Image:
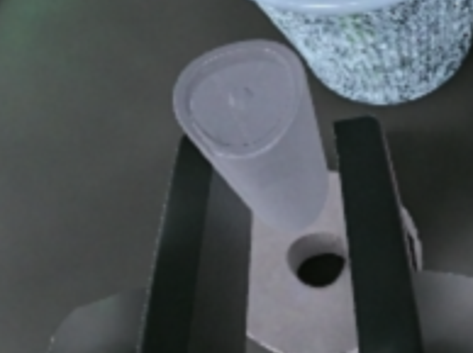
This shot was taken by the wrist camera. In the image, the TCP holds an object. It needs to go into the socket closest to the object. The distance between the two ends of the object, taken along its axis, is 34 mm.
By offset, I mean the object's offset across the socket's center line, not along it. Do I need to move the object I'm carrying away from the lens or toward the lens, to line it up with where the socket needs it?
I need to move it away from the lens.
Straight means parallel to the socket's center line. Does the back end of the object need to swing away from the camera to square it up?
Yes
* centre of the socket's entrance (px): [317, 258]
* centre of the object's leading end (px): [287, 190]
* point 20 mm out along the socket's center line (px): [308, 235]
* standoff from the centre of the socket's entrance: 55.8 mm
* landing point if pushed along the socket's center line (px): [320, 273]
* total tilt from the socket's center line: 8°
